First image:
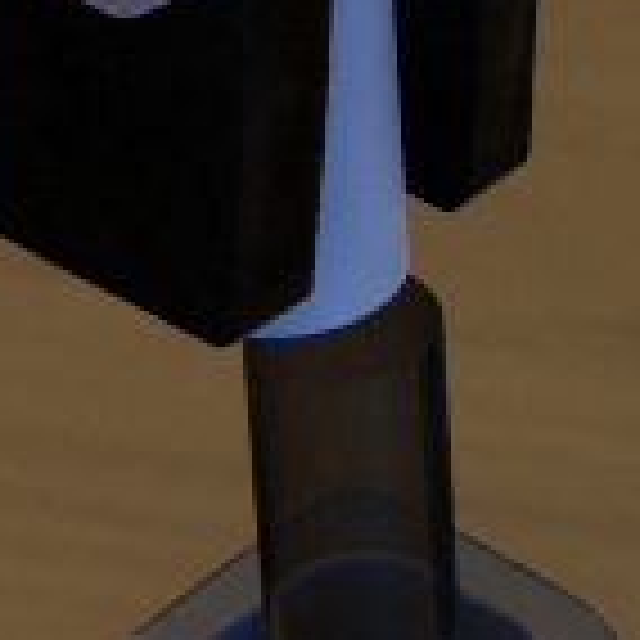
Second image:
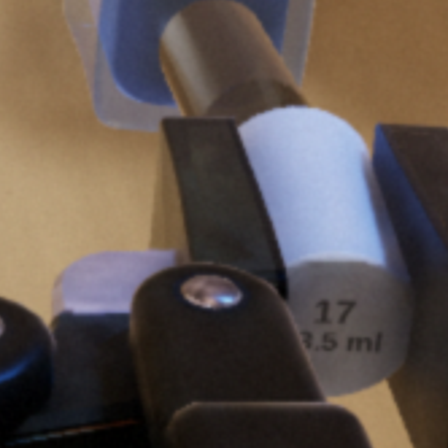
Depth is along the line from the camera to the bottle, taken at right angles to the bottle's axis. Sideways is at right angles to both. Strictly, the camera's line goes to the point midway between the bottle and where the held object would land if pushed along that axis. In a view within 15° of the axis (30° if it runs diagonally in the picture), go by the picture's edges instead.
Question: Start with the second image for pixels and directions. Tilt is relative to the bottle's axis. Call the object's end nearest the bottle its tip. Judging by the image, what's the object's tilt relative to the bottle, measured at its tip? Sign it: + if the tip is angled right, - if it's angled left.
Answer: 7.0°
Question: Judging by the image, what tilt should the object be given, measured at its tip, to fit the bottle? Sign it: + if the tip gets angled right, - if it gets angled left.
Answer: -7.0°
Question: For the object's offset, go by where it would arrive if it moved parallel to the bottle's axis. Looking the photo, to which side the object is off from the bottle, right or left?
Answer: Right
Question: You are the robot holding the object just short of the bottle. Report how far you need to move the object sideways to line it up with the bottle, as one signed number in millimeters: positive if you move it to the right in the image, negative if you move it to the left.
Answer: -1.1 mm
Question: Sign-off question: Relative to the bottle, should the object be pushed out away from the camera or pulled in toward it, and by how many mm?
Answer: In toward the camera, 3.9 mm
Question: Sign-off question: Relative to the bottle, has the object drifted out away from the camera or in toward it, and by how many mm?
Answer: Out away from the camera, 3.9 mm
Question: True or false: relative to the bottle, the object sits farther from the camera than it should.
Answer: True
